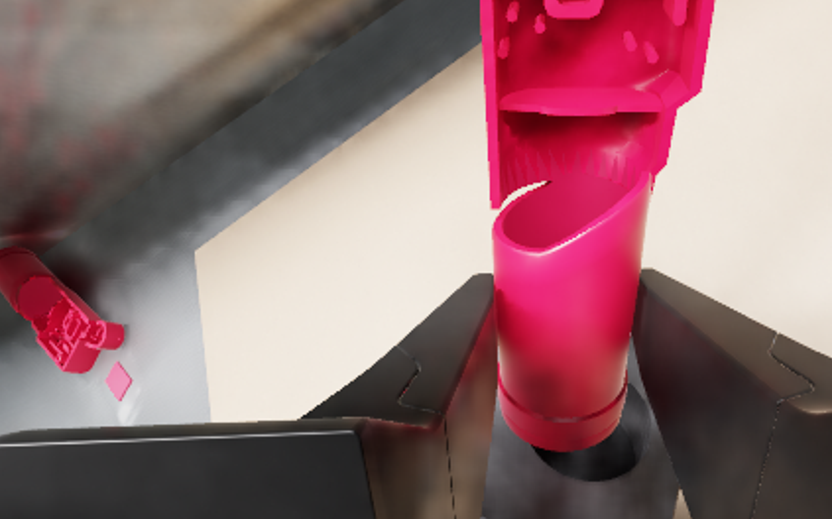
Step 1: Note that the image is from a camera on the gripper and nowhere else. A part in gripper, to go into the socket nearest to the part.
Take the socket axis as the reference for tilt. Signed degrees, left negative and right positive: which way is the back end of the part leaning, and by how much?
-6.3°
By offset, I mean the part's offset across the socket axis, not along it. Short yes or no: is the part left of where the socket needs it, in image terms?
Yes
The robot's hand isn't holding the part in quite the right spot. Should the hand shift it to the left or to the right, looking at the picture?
It should shift it to the right.
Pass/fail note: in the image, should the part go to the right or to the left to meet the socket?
To the right
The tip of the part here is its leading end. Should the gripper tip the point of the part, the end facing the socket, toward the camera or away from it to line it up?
Away from it
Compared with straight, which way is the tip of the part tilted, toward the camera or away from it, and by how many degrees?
Toward the camera, 11.5°
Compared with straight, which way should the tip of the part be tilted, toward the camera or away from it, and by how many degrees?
Away from the camera, 11.5°
